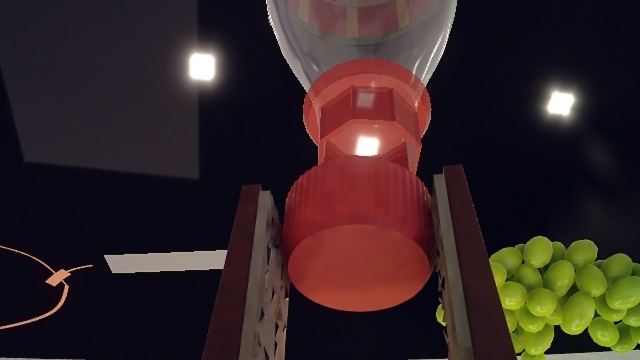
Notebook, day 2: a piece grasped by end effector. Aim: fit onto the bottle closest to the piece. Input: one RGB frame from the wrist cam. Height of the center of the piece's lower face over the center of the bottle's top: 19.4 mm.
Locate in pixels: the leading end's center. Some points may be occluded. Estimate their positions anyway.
(358, 209)
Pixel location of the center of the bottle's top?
(368, 158)
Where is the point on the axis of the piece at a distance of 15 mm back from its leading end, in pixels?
(358, 267)
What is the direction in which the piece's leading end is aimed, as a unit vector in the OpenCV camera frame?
[0.04, -0.70, 0.71]
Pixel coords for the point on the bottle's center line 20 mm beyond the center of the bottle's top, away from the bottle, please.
(371, 222)
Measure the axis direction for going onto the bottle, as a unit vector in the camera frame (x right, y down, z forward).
[0.02, -0.70, 0.72]
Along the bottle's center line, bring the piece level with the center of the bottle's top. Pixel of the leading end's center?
(356, 147)
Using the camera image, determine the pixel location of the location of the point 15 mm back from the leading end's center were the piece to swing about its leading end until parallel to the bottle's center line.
(359, 266)
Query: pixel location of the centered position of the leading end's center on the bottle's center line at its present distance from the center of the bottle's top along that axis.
(371, 220)
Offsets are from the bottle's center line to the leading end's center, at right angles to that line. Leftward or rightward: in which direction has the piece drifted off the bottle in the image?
Leftward
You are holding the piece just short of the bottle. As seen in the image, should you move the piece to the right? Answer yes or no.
Yes
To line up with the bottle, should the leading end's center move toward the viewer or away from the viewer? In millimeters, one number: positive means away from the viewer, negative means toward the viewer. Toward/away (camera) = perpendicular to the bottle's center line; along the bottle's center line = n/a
3.5
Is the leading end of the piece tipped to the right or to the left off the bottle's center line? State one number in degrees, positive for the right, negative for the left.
1
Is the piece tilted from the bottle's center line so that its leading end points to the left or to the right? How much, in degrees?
Right, 1 degree
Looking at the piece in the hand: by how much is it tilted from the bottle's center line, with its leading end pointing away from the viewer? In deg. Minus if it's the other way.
0
